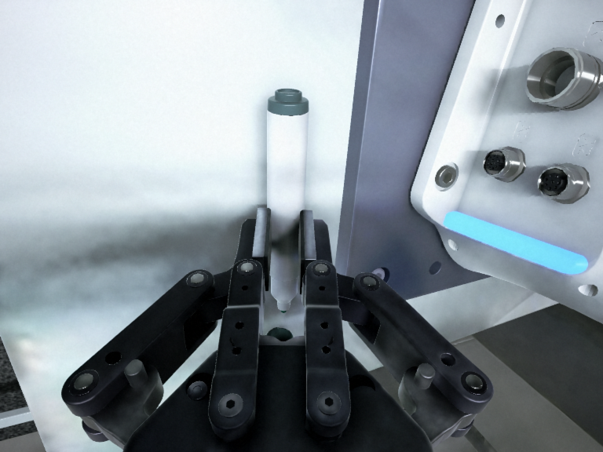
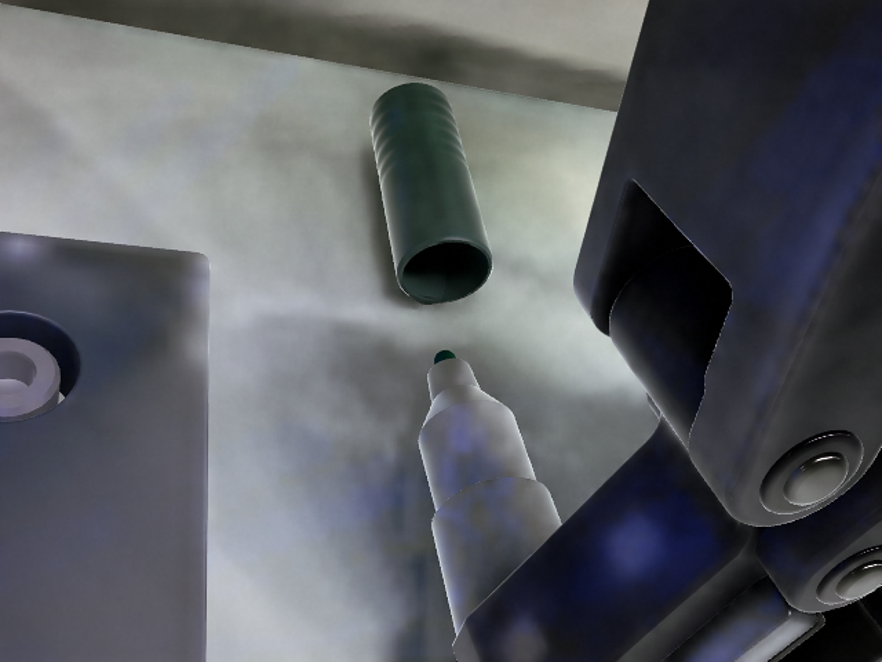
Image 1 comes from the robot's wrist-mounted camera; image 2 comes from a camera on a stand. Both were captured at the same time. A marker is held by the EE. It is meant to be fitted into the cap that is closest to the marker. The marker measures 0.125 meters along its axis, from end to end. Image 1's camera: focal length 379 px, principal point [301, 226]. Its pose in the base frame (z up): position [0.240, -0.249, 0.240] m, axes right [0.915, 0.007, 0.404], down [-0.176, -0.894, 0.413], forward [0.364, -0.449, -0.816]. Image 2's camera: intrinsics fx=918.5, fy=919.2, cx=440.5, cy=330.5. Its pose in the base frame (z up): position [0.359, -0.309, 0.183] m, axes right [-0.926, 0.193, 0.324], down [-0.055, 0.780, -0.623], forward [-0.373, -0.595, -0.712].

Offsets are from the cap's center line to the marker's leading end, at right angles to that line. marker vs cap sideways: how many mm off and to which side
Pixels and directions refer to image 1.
2.3 mm, right

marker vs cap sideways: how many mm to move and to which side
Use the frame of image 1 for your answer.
2.3 mm, left

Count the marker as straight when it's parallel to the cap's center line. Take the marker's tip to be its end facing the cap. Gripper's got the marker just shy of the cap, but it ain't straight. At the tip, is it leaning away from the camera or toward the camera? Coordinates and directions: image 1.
Away

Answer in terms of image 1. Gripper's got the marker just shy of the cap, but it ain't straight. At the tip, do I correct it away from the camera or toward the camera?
Toward

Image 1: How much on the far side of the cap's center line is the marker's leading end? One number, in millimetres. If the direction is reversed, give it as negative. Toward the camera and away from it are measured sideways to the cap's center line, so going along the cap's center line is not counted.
2.3

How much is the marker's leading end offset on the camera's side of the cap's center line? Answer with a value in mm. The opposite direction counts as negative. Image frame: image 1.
-2.3
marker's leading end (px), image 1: [283, 311]
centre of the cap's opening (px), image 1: [279, 336]
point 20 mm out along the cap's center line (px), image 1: [279, 310]
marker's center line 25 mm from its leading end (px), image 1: [284, 278]
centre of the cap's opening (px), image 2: [445, 272]
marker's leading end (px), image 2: [443, 353]
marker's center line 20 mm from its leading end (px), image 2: [473, 453]
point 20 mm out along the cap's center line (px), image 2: [466, 365]
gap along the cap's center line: 16.8 mm
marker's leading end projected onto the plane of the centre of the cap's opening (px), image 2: [427, 276]
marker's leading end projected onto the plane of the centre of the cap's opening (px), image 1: [283, 334]
